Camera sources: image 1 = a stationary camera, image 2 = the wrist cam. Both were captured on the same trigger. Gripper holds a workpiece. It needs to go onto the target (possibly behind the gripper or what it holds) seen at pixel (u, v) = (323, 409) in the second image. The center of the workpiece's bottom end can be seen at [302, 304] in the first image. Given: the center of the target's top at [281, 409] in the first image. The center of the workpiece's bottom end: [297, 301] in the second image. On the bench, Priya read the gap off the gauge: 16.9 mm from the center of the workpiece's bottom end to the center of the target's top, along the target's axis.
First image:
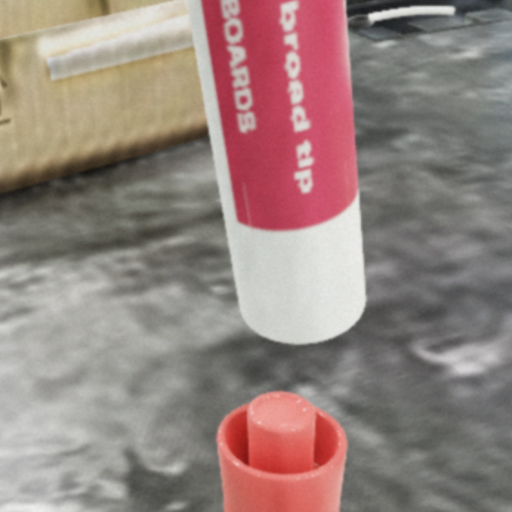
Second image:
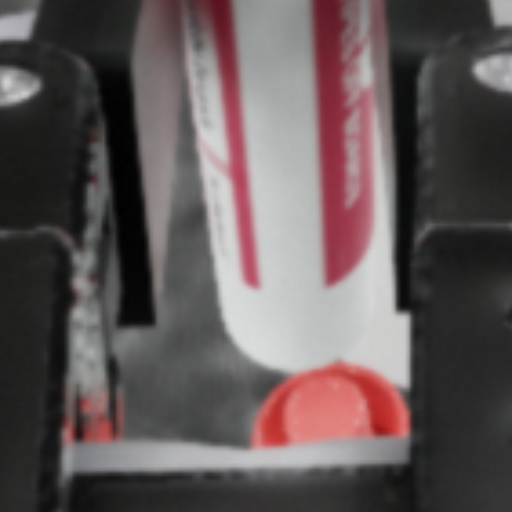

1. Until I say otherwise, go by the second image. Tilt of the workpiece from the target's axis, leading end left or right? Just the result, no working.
left
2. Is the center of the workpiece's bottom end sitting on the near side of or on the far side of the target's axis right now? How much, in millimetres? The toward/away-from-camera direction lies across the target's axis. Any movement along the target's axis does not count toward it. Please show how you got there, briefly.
The second image: leading end at [297, 301], target at [323, 409]
The first image: leading end at [302, 304], target at [281, 409]
Let g be the gap along the axis, d the offset away from the second image's camera, and s the offset to the right in the second image
s ≈ 0.6 mm
In the second image it looks 11.8 mm out along the axis: 0.55 g + 0.84 d = 11.8
In the first image it looks 14.3 mm out along the axis: 0.8 g + 0.33 d - 0.49 s = 14.3
Solving: g = 17.1 mm, d = 2.9 mm
Final answer: far side, 2.9 mm
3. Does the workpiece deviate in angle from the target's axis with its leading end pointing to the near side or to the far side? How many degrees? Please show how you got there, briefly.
If it were straight, the workpiece would be seen about 36° from end-on
It's seen about 26° from end-on
Its upper end leans 36 - 26 = 10° to the near side, so its leading end points to the far side
Final answer: far side, 10°
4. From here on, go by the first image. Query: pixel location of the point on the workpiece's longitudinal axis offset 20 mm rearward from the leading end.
[287, 184]
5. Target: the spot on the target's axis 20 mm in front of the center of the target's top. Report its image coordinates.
[281, 288]
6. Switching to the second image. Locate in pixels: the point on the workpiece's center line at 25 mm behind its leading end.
[290, 191]
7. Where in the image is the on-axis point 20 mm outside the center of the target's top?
[294, 308]
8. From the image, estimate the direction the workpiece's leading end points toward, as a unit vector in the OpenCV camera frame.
[0.00, 0.63, 0.78]
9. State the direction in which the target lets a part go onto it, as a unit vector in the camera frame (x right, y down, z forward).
[0.14, 0.73, 0.66]
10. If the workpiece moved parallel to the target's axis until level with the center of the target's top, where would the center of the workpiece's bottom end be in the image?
[322, 386]
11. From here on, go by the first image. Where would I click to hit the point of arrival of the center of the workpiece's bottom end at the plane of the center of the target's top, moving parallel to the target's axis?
[300, 405]
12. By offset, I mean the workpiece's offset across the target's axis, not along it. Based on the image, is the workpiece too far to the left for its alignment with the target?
No
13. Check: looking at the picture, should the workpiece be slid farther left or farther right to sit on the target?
Farther left
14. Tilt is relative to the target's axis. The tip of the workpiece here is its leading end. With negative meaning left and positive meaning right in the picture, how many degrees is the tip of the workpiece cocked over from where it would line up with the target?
6°
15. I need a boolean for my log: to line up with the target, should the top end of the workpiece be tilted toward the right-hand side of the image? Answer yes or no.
yes
